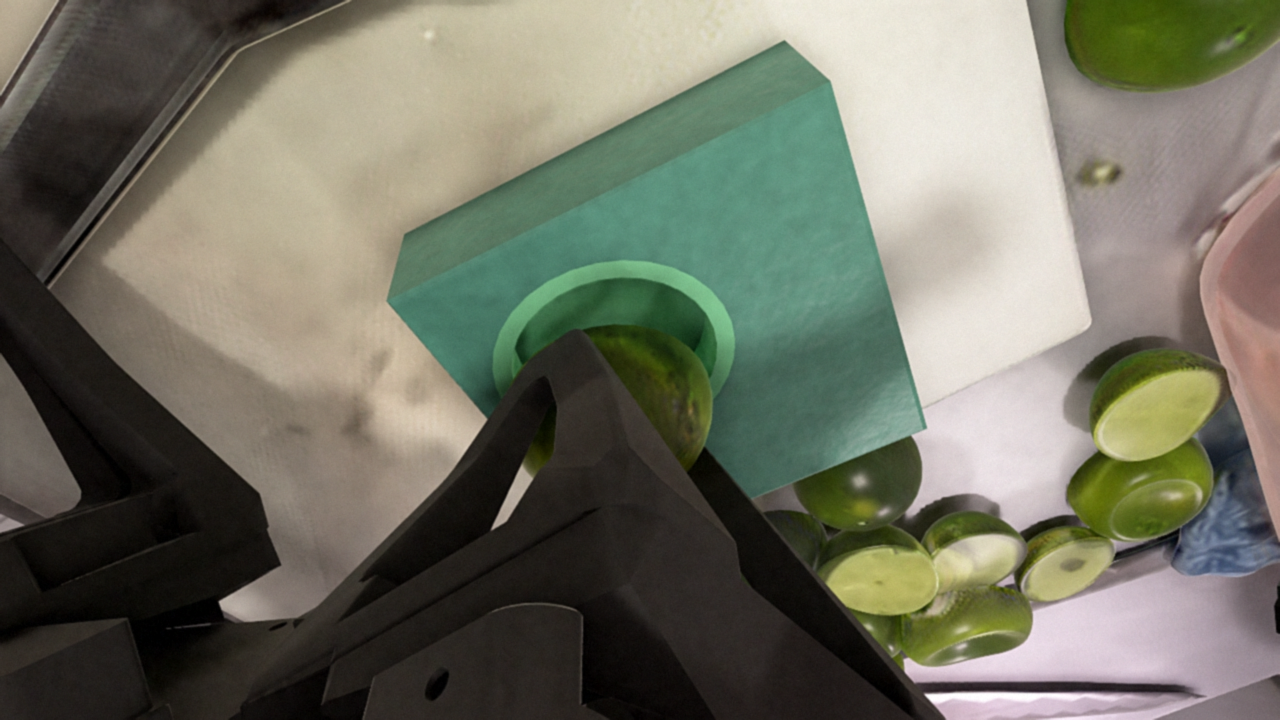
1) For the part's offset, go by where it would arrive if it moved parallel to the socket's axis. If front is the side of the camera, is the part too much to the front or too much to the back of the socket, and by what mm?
Too much to the back, 5.9 mm.
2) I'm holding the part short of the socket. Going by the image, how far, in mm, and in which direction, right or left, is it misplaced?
3.0 mm, left
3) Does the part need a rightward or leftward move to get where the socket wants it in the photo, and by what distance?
Rightward, 3.0 mm
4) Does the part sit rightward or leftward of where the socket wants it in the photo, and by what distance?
Leftward, 3.0 mm
